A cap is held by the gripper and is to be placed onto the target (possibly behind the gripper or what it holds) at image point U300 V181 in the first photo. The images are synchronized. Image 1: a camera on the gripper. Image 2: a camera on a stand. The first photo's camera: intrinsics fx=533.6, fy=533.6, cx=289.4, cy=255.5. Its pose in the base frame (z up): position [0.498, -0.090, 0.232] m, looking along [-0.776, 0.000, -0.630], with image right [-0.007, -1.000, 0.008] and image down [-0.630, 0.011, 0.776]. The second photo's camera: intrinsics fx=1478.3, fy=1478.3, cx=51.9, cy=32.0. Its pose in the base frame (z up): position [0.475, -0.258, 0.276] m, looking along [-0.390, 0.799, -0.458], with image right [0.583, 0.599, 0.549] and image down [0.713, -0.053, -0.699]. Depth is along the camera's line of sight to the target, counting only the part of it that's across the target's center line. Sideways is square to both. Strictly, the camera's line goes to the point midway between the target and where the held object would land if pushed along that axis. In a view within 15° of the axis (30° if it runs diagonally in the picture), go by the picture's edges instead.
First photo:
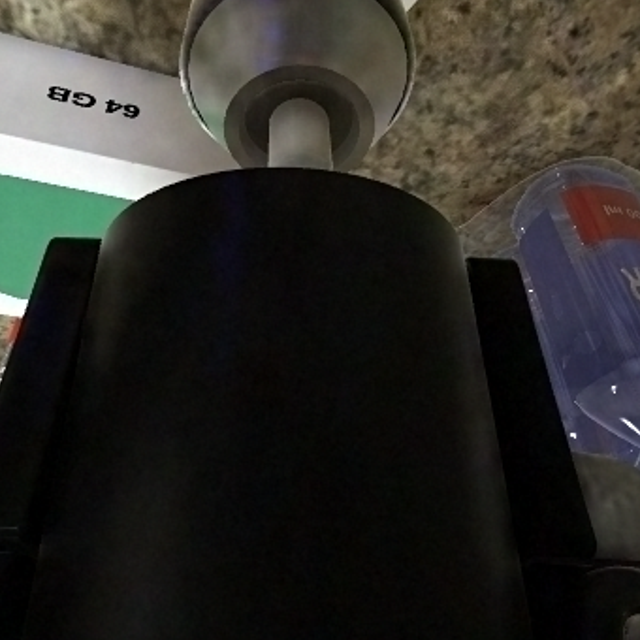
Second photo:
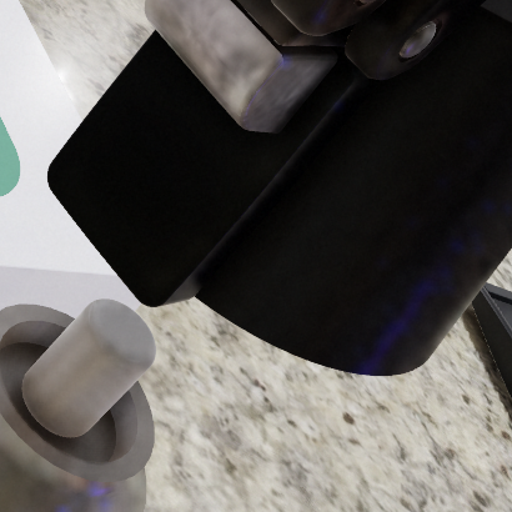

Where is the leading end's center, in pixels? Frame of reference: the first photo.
(282, 276)
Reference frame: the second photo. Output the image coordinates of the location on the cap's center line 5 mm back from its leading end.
(282, 204)
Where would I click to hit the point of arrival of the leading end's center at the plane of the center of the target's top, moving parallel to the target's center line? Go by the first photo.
(282, 165)
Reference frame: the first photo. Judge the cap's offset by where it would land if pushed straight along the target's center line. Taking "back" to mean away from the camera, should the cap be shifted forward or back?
back
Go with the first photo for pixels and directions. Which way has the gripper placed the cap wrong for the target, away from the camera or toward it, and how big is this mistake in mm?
Toward the camera, 3.9 mm.
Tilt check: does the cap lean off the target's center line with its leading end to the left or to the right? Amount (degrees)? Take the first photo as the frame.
right, 1°
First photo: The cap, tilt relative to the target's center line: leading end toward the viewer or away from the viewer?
toward
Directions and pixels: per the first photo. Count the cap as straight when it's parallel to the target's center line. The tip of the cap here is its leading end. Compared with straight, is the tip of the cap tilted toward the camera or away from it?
The tip is tilted 10° toward the camera.
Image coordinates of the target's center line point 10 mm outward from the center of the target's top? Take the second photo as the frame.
(167, 284)
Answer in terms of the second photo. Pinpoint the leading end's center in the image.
(263, 234)
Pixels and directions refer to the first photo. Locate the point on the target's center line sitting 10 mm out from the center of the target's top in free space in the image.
(302, 222)
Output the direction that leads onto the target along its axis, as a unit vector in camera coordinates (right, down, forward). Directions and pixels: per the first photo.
[-0.01, -0.78, 0.63]
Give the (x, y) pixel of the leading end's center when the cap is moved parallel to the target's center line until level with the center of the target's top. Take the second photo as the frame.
(155, 346)
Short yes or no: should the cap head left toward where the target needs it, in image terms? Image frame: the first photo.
No
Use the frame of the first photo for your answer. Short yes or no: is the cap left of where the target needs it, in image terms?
Yes
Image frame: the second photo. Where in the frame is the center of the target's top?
(125, 329)
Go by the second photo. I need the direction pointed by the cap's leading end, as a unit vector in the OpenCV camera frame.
[-0.45, 0.81, 0.38]
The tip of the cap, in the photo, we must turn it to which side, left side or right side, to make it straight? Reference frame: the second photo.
left
